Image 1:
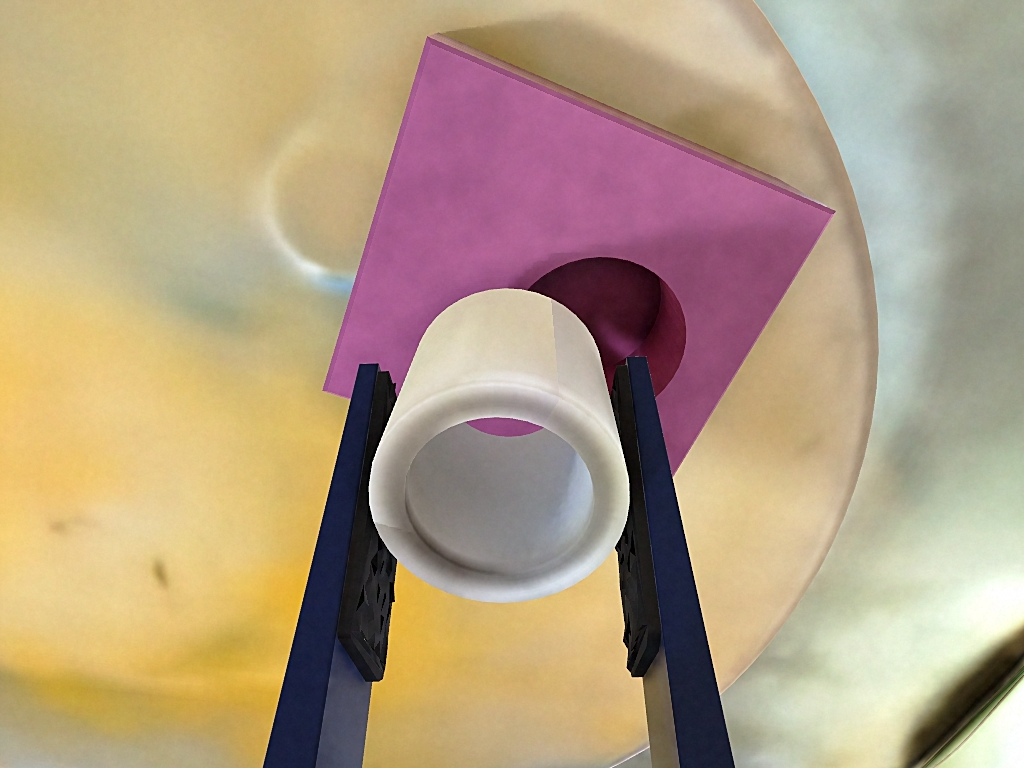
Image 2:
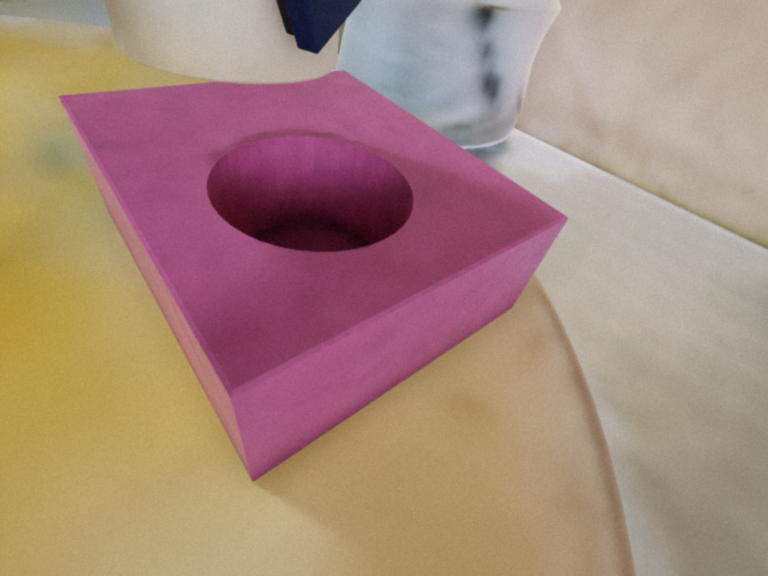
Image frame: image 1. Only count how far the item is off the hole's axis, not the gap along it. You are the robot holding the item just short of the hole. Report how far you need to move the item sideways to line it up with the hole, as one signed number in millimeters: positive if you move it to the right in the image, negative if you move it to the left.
+21.9 mm
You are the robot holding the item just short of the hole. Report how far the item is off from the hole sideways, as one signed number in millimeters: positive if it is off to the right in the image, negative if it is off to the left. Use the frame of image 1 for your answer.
-21.9 mm
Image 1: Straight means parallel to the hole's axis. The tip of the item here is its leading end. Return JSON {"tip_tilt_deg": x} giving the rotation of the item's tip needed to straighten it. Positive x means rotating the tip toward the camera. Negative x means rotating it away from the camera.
{"tip_tilt_deg": 4}
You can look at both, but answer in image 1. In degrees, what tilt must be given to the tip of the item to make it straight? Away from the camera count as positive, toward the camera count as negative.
-4°
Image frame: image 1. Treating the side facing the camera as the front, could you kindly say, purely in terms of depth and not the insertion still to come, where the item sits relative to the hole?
In front of it
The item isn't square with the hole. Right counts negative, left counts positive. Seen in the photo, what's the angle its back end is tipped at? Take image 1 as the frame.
3°
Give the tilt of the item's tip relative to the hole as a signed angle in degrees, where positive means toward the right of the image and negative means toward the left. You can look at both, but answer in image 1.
+3°
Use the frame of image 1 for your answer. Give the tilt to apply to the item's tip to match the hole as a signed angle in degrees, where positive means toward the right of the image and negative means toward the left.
-3°
